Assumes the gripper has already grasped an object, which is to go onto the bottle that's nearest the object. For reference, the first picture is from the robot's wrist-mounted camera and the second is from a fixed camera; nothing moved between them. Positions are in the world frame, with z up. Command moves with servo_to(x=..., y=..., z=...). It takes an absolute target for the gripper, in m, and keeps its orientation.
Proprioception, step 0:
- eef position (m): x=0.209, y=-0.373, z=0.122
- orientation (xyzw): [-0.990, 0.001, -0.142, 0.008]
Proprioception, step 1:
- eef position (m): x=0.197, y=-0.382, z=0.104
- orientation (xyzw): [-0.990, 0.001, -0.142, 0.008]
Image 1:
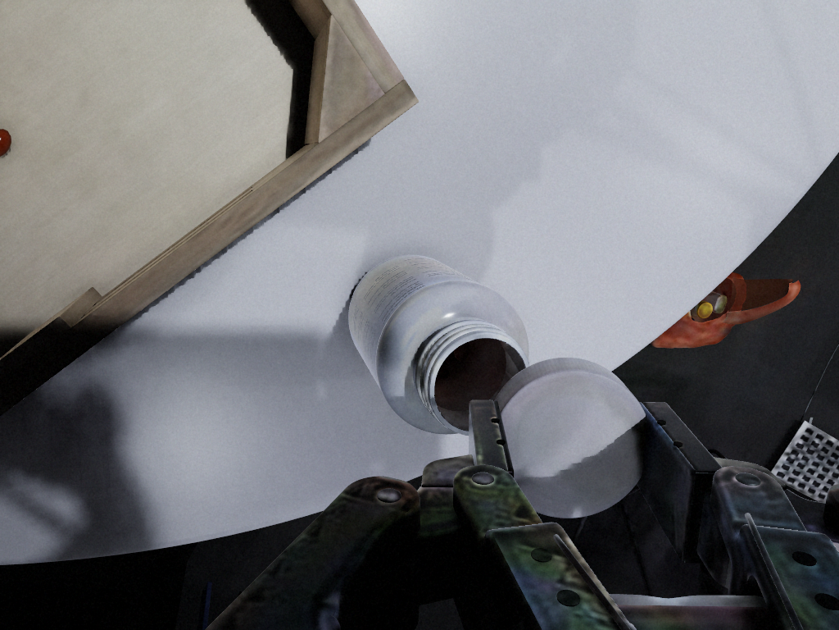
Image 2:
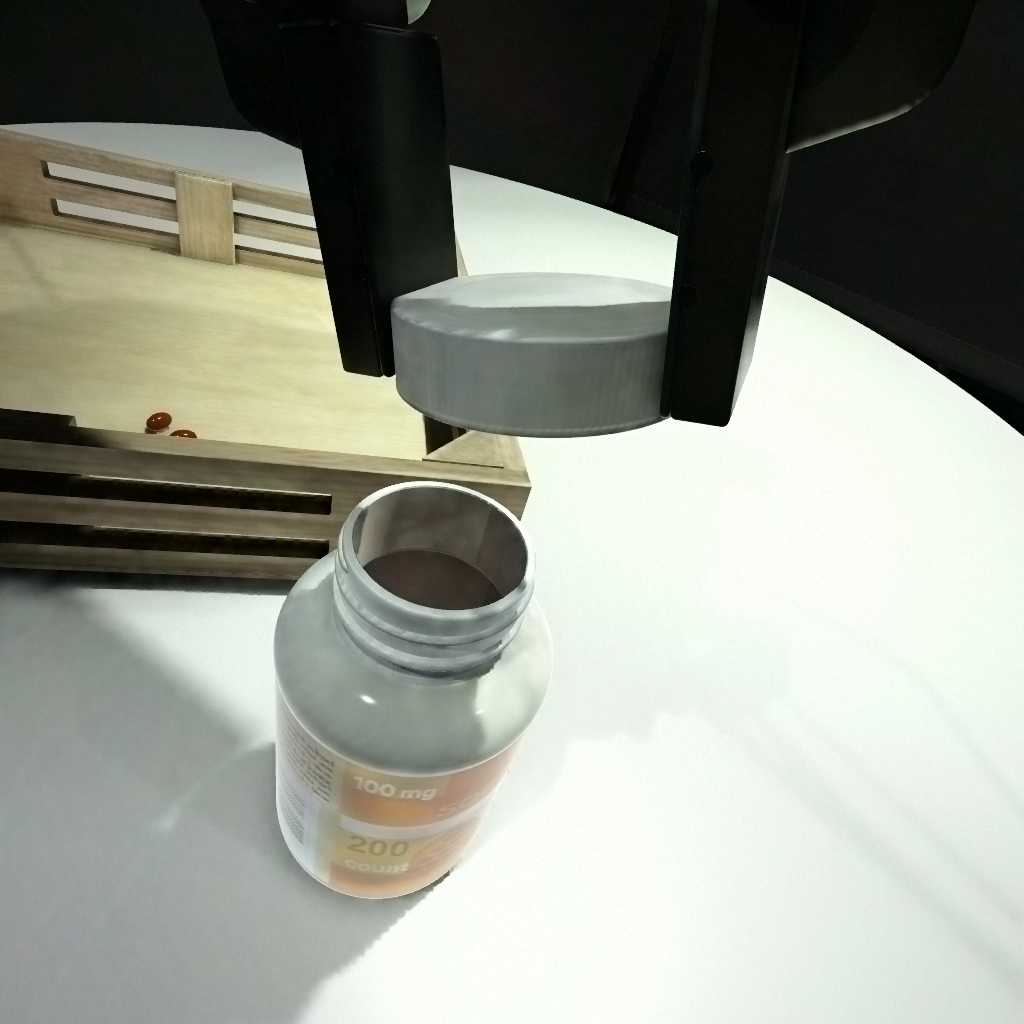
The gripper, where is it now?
x=0.197, y=-0.382, z=0.104
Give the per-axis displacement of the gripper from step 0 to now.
x=-0.012, y=-0.009, z=-0.018
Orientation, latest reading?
[-0.990, 0.001, -0.142, 0.008]
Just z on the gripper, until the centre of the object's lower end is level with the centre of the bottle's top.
servo_to(x=0.197, y=-0.382, z=0.067)
